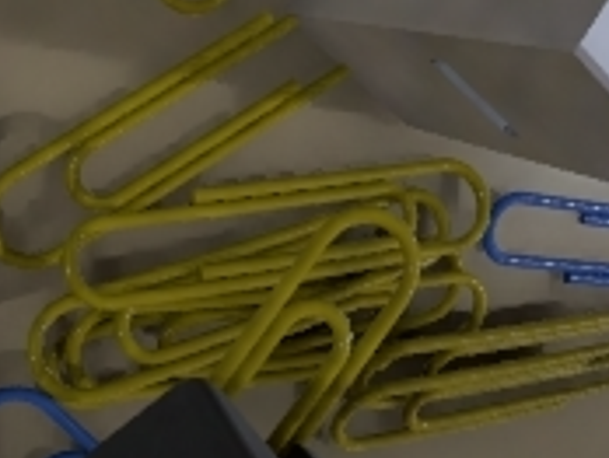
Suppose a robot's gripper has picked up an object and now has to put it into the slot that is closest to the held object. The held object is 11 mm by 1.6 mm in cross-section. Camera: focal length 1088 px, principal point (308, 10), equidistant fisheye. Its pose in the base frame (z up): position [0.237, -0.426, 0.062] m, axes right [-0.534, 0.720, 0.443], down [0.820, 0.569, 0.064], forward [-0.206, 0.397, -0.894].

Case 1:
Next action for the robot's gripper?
Roll the object 8° clockwise, as seen from its tail end. Then slide it straight in.

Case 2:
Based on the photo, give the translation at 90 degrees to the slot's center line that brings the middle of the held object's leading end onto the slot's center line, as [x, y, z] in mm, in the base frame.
[0.0, -0.3, -0.2]

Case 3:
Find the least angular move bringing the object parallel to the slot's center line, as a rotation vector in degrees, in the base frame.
[0, 1, 0]

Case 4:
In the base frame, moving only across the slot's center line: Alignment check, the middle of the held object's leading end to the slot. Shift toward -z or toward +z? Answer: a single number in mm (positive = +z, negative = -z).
0
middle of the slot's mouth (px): (477, 99)
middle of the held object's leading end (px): (399, 217)
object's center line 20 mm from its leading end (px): (262, 405)
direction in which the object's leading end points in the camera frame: [0.59, -0.77, 0.25]
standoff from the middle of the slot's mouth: 13 mm
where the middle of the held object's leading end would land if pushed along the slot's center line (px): (480, 102)
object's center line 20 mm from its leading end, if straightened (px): (261, 404)
